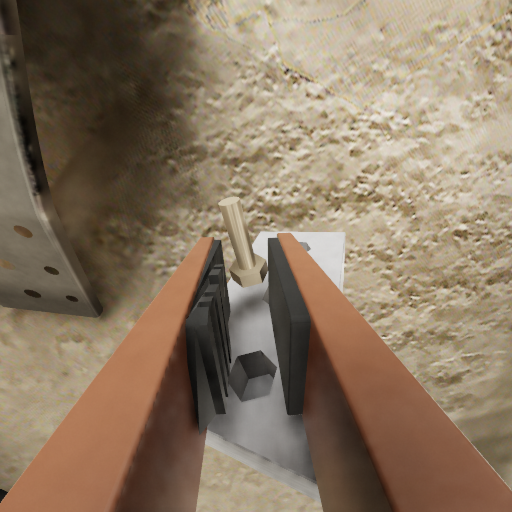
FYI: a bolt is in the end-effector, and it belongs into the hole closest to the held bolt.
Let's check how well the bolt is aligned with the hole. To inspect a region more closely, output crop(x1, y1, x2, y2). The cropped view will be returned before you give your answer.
crop(160, 160, 380, 380)
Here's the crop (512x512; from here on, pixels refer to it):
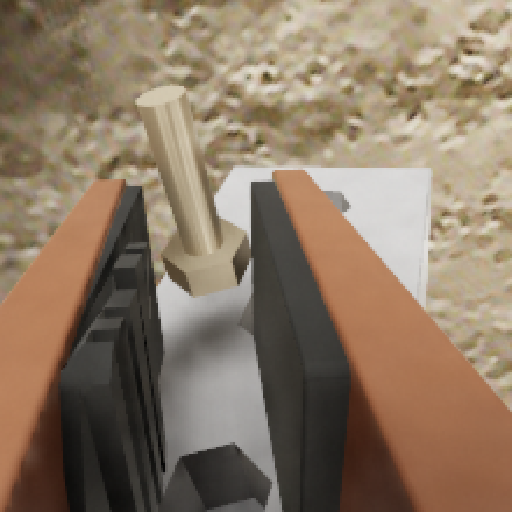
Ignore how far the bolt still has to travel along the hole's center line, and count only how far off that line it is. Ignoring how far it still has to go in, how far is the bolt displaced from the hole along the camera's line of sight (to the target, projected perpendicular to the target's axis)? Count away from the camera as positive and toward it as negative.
-3.1 mm
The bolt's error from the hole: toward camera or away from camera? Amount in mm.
Toward camera, 3.1 mm.
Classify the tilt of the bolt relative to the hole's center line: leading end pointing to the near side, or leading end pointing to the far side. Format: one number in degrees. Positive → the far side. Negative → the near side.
-1.0
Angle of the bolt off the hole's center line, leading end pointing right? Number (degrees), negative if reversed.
-0.3
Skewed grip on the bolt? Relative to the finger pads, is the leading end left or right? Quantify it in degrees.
Right, 9.9°
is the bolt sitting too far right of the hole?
no
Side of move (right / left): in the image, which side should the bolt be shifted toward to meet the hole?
Right
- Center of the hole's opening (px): (281, 313)
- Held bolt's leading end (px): (210, 267)
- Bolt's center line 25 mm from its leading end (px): (162, 103)
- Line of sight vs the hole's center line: 43.4°
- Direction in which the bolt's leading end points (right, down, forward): [0.21, 0.80, 0.56]
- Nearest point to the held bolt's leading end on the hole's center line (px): (266, 239)
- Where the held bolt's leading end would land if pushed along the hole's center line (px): (232, 339)
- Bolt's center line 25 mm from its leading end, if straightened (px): (161, 105)
